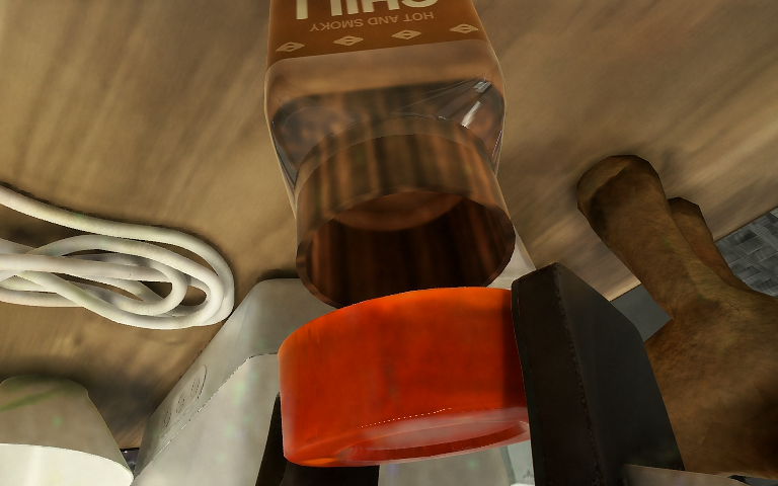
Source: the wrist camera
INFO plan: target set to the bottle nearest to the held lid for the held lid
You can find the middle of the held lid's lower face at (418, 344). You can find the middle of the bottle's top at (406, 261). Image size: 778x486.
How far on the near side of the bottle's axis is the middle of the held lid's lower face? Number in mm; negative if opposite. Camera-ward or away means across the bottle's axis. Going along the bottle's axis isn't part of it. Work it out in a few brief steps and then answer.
Leading end at (418, 344), bottle at (406, 261)
Gap along the axis ≈ 13.2 mm
Pushed straight on, it lands at (407, 278)
Its miss has a component of 16.6 px to the far side
Scale that way ≈ 3.27 px/mm
Offset = 16.6 / 3.27 = 5.1 mm
=> -5.1
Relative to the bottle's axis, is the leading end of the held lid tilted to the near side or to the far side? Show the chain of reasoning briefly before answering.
If it were straight, the held lid would be seen about 63° from end-on
It's seen about 72° from end-on
Its tail end leans 72 - 63 = 9° to the far side, so its leading end points to the near side
=> near side
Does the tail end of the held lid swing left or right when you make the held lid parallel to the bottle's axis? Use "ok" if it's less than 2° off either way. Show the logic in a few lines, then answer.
Leading end at (418, 344)
10 mm back along its center line: (427, 407)
If it were straight, that would be at (427, 404)
The difference has a component of 0.1 px left
At about 6.58 px/mm, that's 0.1 / 6.58 = 0.0 mm
Its tail end leans asin(0.0 / 10) = 0° that way
=> ok
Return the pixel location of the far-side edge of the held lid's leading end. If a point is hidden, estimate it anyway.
(423, 378)
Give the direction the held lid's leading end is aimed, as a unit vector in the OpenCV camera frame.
[-0.12, -0.86, 0.49]
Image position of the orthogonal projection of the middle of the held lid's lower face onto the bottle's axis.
(417, 329)
